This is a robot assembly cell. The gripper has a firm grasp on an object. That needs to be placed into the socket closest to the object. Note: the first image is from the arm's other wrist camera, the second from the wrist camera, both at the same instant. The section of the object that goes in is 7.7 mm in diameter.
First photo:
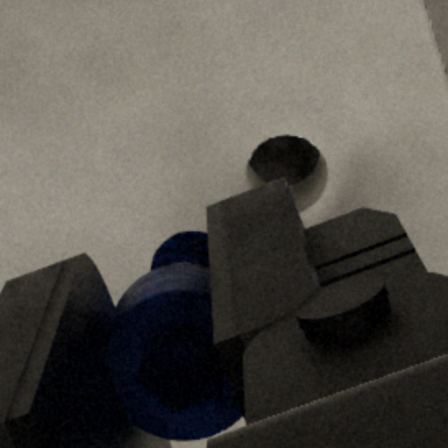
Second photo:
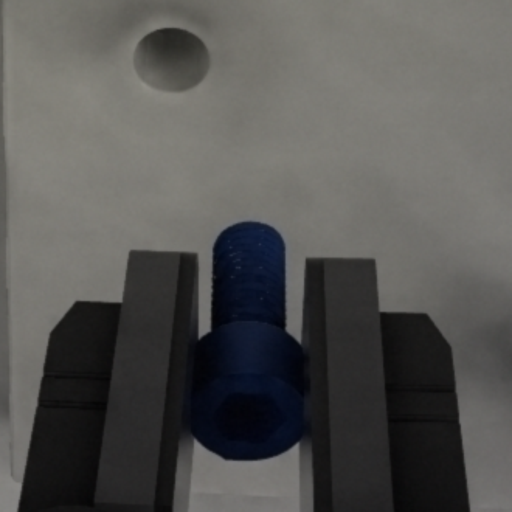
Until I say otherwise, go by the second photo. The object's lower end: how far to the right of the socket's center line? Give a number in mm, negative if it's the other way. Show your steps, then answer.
Leading end at (248, 248), socket at (171, 61)
Gap along the axis ≈ 33.0 mm
Pushed straight in, it lands at (249, 79)
Its miss has a component of 79.2 px to the right
Scale that way ≈ 8.28 px/mm
Offset = 79.2 / 8.28 = 9.6 mm
Final answer: 9.6

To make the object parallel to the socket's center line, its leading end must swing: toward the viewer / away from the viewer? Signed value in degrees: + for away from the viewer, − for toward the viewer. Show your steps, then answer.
Leading end at (248, 248)
20 mm back along its center line: (248, 373)
If it were straight, that would be at (248, 371)
The difference has a component of 1.6 px away from the viewer
At about 7.48 px/mm, that's 1.6 / 7.48 = 0.2 mm
Its rear end leans asin(0.2 / 20) = 1° that way, so its leading end points toward the viewer
Final answer: 1

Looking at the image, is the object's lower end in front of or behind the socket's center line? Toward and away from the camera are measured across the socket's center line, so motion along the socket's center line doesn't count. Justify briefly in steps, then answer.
The second photo: leading end at (248, 248), socket at (171, 61)
The first photo: leading end at (193, 269), socket at (286, 174)
Let g be the gap along the axis, d the offset away from the second photo's camera, and s the offset to the right in the second photo
s ≈ 9.6 mm
In the second photo it looks 19.4 mm out along the axis: 0.54 g + 0.84 d - 0.03 s = 19.4
In the first photo it looks 7.4 mm out along the axis: 0.23 g - 0.95 d + 0.19 s = 7.4
Solving: g = 33.1 mm, d = 2.1 mm
Final answer: Behind

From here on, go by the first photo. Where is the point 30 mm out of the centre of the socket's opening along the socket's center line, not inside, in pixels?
(297, 248)

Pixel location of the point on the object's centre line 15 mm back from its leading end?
(187, 320)

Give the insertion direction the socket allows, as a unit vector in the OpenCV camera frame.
[0.03, -0.21, 0.98]

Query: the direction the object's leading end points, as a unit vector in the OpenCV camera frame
[0.04, -0.20, 0.98]

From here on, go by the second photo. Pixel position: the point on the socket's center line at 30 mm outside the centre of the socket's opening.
(161, 211)

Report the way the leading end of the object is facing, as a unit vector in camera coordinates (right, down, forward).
[0.05, -0.65, 0.76]

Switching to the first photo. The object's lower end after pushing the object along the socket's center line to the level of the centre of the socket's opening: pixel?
(200, 184)
